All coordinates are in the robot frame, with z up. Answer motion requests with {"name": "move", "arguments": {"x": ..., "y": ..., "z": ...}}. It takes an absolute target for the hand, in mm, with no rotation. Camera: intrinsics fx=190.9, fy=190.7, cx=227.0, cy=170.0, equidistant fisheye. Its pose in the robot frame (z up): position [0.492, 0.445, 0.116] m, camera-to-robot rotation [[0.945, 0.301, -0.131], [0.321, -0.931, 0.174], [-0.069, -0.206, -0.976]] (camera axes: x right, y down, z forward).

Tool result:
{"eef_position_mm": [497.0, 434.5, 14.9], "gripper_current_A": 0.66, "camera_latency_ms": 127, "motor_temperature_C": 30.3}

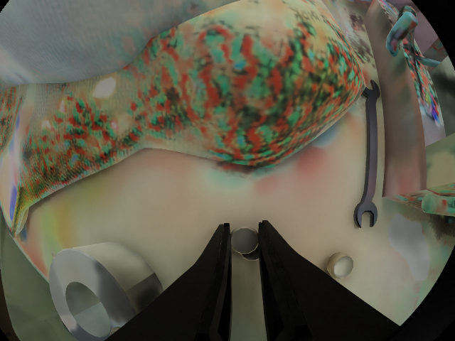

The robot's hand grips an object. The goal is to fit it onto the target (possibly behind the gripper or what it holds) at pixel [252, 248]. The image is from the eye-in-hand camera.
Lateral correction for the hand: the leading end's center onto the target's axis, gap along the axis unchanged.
{"name": "move", "arguments": {"x": 504.0, "y": 429.4, "z": 14.9}}
